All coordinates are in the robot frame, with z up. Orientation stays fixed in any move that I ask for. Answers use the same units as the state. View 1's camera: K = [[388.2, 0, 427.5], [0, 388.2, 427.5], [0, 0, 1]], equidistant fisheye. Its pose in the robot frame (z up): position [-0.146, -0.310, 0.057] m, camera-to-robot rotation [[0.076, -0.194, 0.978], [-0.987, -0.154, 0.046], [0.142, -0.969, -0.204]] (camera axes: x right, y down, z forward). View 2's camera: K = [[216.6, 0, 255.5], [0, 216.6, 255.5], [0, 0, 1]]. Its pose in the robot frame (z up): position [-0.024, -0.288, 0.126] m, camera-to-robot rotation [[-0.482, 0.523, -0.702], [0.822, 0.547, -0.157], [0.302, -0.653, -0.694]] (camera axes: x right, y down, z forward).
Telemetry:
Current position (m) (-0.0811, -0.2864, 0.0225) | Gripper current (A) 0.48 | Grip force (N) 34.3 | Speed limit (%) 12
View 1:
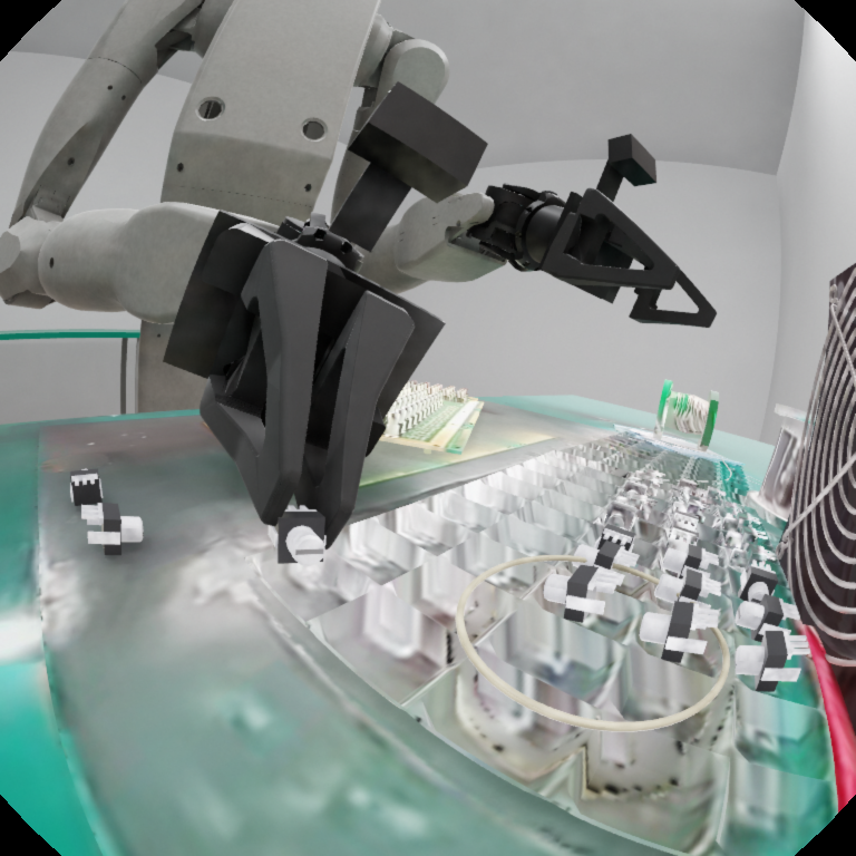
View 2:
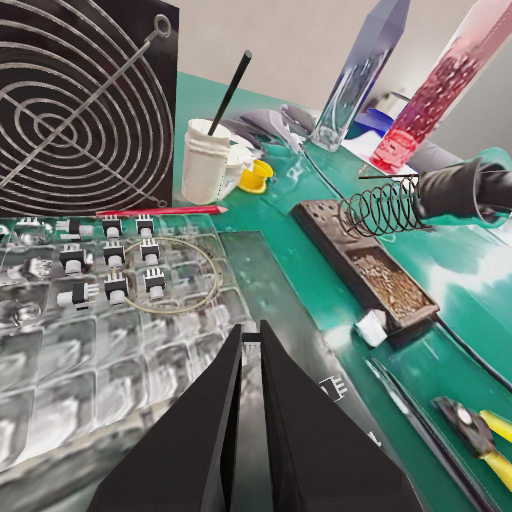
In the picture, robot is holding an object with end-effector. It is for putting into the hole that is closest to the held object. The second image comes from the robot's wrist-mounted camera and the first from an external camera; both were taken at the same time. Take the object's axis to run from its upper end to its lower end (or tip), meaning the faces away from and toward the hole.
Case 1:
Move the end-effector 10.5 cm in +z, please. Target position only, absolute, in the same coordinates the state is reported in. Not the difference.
(-0.0811, -0.2864, 0.1275)
